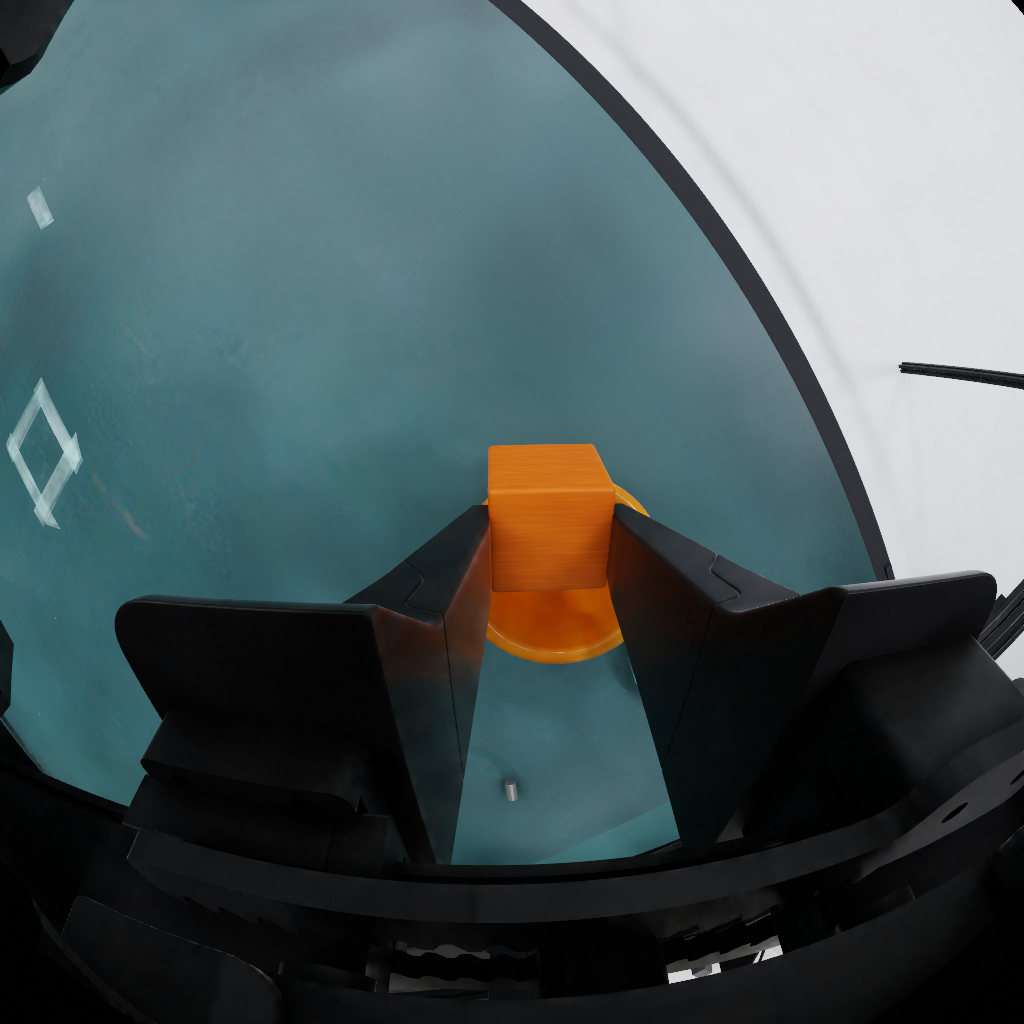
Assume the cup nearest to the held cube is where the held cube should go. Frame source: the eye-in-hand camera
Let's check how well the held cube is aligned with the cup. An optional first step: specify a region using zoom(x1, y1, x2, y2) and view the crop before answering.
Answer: zoom(190, 160, 820, 790)
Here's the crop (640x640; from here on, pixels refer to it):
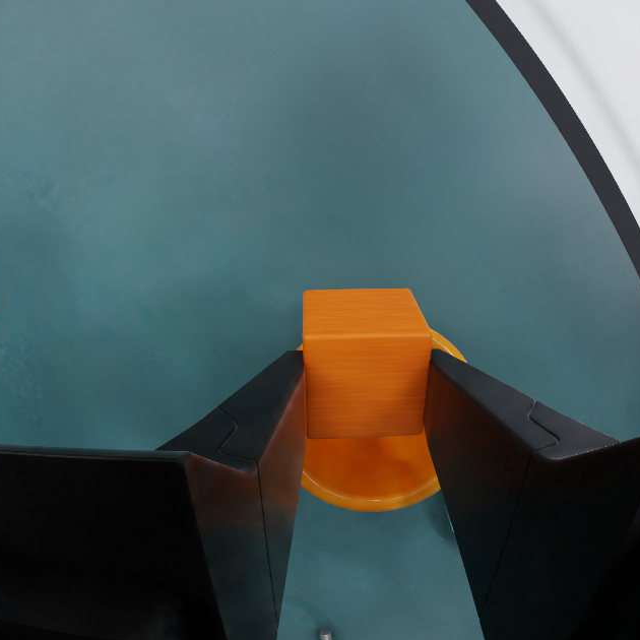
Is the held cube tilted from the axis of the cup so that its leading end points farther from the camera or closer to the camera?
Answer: Closer
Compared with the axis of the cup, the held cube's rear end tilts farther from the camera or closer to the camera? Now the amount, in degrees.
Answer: 12 degrees farther
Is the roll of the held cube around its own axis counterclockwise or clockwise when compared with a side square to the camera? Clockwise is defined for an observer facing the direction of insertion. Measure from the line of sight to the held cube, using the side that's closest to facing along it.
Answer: Clockwise
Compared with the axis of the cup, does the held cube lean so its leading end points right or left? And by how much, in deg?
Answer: 2 degrees left
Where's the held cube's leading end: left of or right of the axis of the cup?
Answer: Left
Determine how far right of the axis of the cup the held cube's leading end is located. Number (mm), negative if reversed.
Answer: -2.2
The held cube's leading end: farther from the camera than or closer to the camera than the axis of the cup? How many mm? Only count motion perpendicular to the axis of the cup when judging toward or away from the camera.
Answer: 27.5 mm closer
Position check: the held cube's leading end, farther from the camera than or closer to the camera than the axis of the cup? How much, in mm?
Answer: 27.5 mm closer
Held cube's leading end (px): [356, 335]
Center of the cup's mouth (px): [376, 424]
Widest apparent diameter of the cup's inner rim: 183 px
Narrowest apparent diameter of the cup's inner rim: 165 px
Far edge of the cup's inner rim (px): [385, 501]
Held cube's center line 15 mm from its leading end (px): [362, 365]
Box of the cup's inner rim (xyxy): [285, 335, 466, 501]
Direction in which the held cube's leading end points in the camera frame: [-0.04, -0.48, 0.88]
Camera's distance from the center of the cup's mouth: 14.0 cm
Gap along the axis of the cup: 6.4 mm
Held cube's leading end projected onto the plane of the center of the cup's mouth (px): [355, 329]
